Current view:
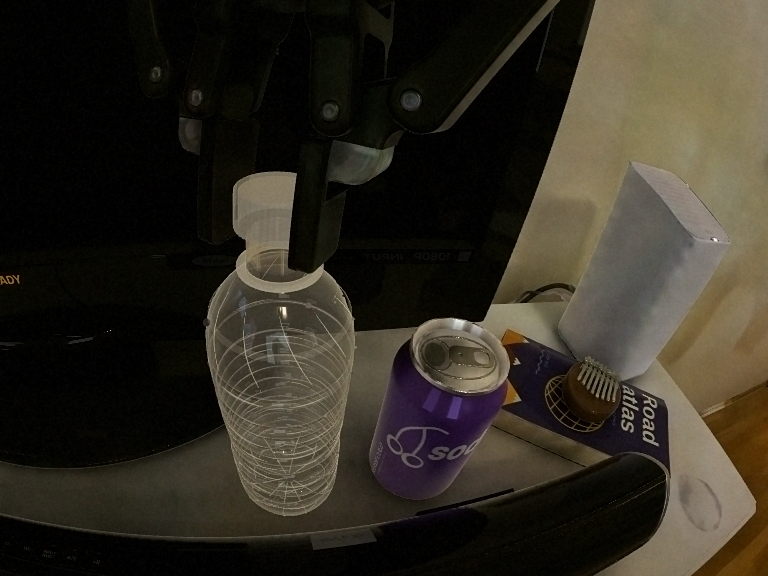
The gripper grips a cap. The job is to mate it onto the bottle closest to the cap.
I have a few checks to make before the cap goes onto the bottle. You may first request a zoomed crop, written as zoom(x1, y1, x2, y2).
zoom(220, 160, 350, 290)
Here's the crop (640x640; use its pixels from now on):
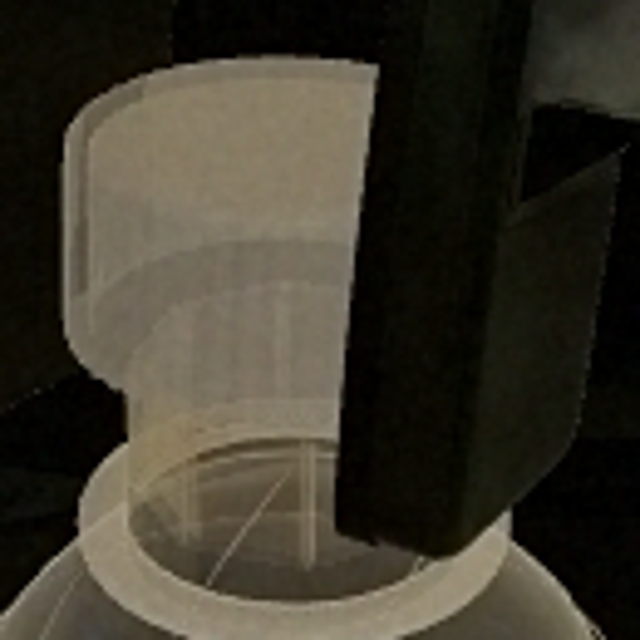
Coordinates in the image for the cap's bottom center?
[285, 318]
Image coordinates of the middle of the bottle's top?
[295, 357]
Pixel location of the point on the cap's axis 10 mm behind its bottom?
[290, 176]
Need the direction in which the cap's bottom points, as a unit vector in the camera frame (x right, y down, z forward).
[-0.16, 0.81, 0.56]
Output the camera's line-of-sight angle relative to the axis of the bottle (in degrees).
61°
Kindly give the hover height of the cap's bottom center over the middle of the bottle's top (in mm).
6.6 mm
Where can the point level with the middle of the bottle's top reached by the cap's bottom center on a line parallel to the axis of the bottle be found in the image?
[283, 405]
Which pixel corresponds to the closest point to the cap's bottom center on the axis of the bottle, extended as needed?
[297, 272]
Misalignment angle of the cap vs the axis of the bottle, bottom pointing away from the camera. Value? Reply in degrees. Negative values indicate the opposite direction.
-2
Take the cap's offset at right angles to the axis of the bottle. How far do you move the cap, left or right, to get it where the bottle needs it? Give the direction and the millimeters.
0.7 mm right
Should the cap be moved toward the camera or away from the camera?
away from the camera
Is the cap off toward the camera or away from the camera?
toward the camera
